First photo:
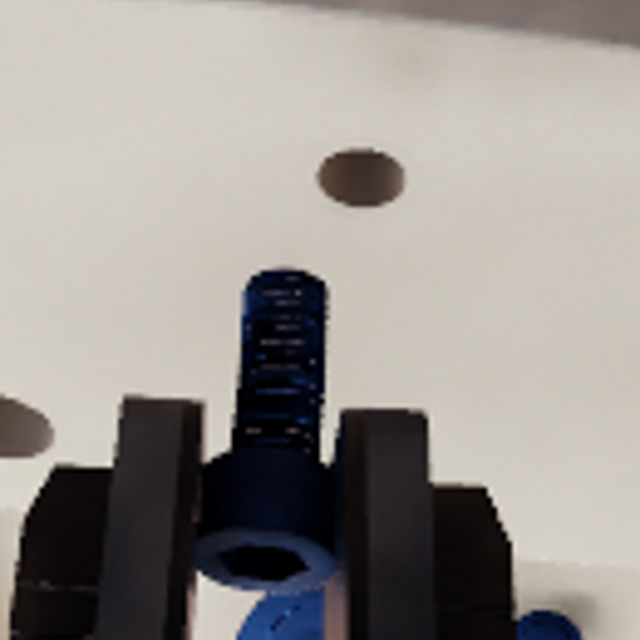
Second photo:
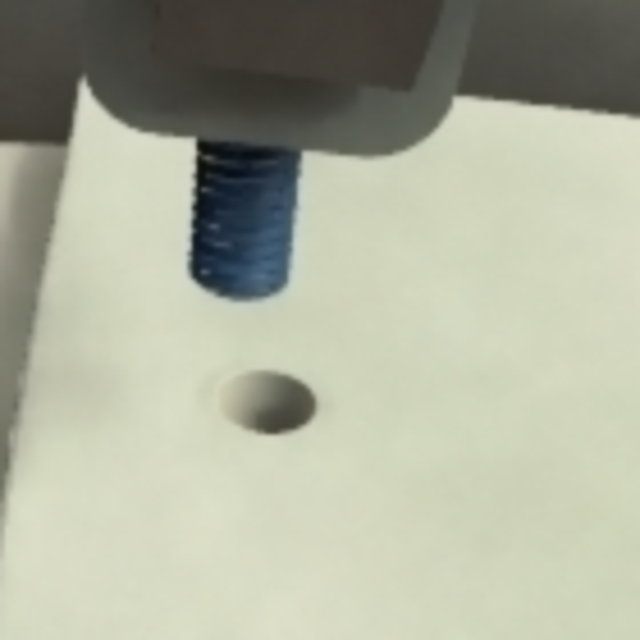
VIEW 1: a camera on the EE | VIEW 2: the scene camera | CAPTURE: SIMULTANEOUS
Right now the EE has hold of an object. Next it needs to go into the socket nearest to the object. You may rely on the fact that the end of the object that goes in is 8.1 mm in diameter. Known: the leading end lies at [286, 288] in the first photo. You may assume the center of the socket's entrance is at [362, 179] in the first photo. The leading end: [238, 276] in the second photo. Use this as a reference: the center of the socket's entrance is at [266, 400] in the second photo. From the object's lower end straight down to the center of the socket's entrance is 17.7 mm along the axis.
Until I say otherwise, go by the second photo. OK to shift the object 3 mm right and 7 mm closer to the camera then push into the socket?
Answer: Not yet. That move goes the wrong way. Move the object 3 mm right and 7 mm farther from the camera. Then guide it straight in.
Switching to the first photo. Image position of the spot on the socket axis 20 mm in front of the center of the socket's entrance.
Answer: [351, 342]
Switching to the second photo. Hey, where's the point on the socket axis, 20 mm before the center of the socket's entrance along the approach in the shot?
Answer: [289, 211]
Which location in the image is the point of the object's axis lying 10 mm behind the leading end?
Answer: [248, 161]
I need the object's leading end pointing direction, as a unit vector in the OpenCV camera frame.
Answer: [-0.09, 0.75, 0.66]
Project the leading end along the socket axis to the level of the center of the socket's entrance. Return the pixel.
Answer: [222, 446]
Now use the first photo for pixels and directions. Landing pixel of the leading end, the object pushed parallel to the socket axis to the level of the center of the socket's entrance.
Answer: [300, 145]
